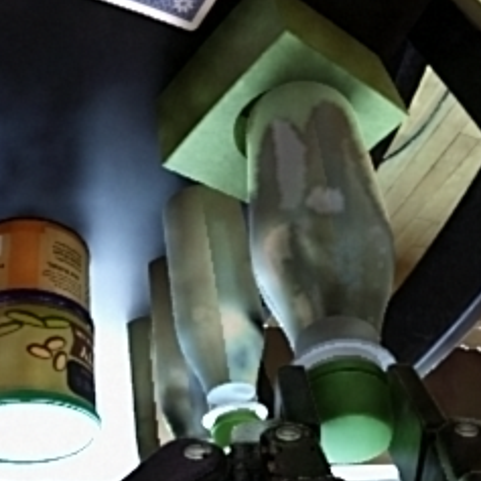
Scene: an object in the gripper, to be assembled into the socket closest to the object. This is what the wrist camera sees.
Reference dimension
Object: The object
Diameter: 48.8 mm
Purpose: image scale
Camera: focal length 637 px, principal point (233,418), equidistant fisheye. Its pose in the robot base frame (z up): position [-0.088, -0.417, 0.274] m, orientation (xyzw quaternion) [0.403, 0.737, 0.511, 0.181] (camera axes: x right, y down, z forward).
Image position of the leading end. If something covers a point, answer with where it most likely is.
(302,130)
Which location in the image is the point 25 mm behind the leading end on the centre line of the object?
(307,158)
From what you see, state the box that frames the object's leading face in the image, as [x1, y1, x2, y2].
[247, 81, 357, 175]
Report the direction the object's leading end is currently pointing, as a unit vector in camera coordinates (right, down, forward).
[0.00, -0.81, 0.59]
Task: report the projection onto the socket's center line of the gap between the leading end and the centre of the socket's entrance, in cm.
0.74 cm
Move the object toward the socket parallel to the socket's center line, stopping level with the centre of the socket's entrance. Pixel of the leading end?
(298,120)
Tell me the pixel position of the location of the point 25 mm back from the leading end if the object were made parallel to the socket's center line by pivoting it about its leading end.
(315,168)
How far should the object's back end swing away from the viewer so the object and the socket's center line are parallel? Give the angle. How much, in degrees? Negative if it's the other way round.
14
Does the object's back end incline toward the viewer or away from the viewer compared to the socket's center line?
Toward
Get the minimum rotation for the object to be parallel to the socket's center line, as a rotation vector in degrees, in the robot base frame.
[-14, 4, 0]
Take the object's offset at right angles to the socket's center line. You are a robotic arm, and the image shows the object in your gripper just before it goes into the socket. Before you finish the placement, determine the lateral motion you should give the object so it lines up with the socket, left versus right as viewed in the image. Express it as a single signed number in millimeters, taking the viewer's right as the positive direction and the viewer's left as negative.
-5.8 mm
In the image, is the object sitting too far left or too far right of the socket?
Right
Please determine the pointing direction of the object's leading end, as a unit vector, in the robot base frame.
[0.07, 0.24, -0.97]
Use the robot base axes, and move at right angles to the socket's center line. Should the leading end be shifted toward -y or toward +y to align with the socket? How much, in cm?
-y, 0.07 cm
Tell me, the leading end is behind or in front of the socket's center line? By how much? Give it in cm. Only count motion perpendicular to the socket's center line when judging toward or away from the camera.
In front, 0.30 cm
